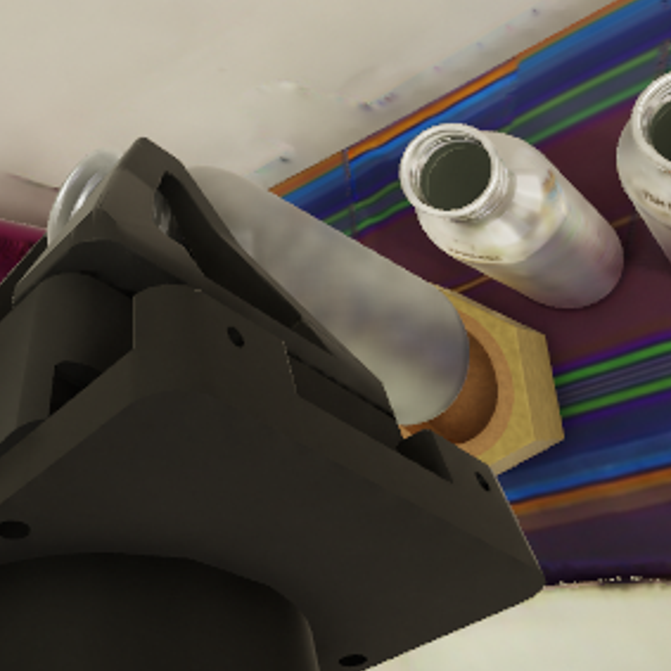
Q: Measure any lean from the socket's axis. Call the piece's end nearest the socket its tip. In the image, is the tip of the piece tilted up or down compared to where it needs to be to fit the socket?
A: down
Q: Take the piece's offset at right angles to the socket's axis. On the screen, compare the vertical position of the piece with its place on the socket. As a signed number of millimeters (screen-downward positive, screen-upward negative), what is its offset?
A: -10.0 mm
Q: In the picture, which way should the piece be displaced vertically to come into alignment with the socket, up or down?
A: Down
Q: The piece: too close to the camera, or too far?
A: Too close
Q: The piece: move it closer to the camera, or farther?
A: Farther
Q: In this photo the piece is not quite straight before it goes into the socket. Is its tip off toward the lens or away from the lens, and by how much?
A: Toward the lens, 5°
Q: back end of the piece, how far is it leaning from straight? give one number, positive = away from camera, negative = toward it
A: +5°
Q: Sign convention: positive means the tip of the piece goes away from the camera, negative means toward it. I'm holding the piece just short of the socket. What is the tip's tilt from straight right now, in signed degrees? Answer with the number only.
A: -5
